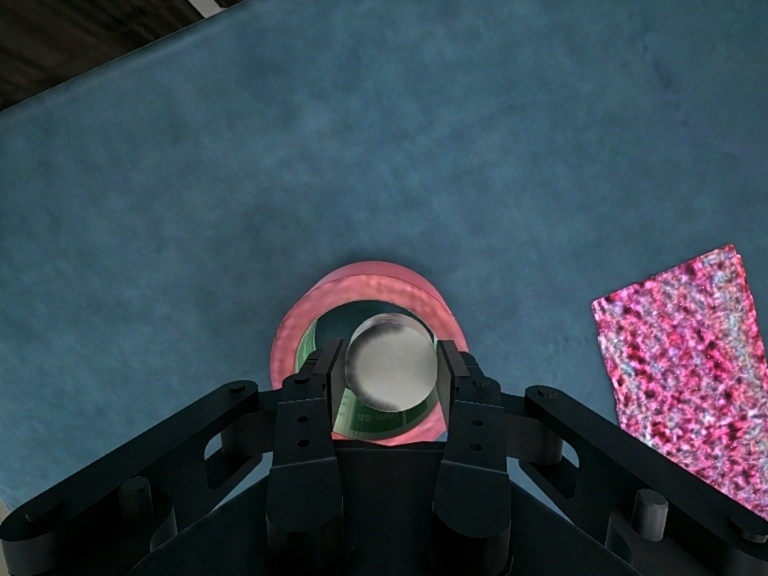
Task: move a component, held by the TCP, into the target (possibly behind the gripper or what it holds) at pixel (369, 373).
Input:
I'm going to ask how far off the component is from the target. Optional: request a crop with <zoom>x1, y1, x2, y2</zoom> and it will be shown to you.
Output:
<zoom>190, 210, 520, 540</zoom>
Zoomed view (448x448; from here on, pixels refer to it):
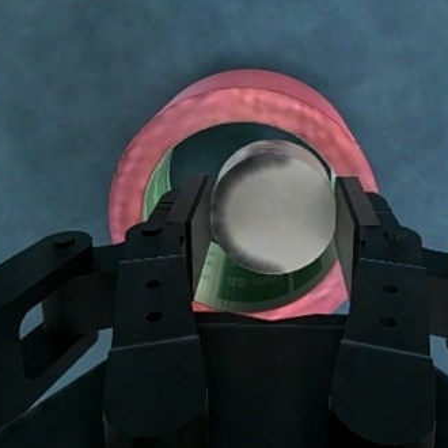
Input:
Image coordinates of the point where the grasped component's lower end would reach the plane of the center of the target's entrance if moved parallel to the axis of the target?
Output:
[273, 189]
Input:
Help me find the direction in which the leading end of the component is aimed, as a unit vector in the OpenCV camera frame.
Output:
[0.02, -0.19, 0.98]
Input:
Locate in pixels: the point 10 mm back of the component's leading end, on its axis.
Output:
[273, 206]
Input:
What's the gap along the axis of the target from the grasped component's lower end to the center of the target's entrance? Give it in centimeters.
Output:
0.49 cm
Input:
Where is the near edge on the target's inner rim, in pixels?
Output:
[250, 121]
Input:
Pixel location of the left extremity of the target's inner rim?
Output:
[140, 213]
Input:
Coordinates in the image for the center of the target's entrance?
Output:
[243, 221]
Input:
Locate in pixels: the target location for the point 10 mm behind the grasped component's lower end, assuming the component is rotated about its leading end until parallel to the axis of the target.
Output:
[273, 206]
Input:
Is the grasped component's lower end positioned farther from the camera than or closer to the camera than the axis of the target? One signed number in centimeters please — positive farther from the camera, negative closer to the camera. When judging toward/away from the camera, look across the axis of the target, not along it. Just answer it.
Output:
-1.32
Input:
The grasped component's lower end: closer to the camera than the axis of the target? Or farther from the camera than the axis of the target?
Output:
closer
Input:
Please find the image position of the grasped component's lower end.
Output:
[273, 195]
